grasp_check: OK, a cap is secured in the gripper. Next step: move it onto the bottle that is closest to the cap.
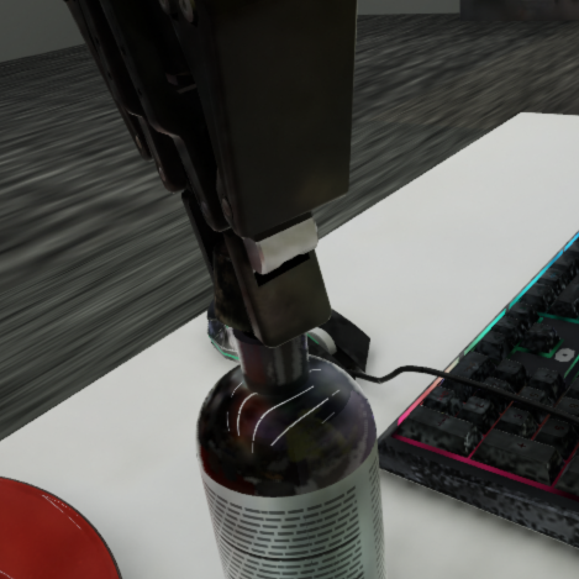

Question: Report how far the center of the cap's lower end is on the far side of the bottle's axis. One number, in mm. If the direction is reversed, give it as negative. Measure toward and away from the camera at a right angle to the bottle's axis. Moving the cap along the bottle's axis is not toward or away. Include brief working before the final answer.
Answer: Bottom at (260,313), bottle at (269,325)
Gap along the axis ≈ 5.5 mm
Pushed straight on, it lands at (262,329)
Its miss has a component of 2.4 px closer to the camera
Scale that way ≈ 1.62 px/mm
Offset = 2.4 / 1.62 = 1.5 mm
Answer: -1.5
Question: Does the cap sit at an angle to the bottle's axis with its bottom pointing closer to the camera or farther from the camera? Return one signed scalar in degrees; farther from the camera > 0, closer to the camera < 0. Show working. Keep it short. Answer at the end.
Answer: If it were straight, the cap would be seen about 62° from end-on
It's seen about 66° from end-on
Its back end leans 66 - 62 = 4° farther from the camera, so its bottom points closer to the camera
Answer: -4
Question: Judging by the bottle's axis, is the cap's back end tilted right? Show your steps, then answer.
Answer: Bottom at (260,313)
10 mm back along its center line: (260,281)
If it were straight, that would be at (255,282)
The difference has a component of 5.0 px right
At about 3.48 px/mm, that's 5.0 / 3.48 = 1.4 mm
Its back end leans asin(1.4 / 10) = 8° that way, so its bottom points left
Answer: yes
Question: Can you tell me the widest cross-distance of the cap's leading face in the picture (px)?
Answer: 91 px
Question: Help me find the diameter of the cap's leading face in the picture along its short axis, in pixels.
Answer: 37 px
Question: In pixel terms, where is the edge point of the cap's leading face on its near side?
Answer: (263,333)
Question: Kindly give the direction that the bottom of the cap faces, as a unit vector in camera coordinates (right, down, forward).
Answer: [-0.04, 0.92, 0.40]
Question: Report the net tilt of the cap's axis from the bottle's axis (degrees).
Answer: 9 degrees
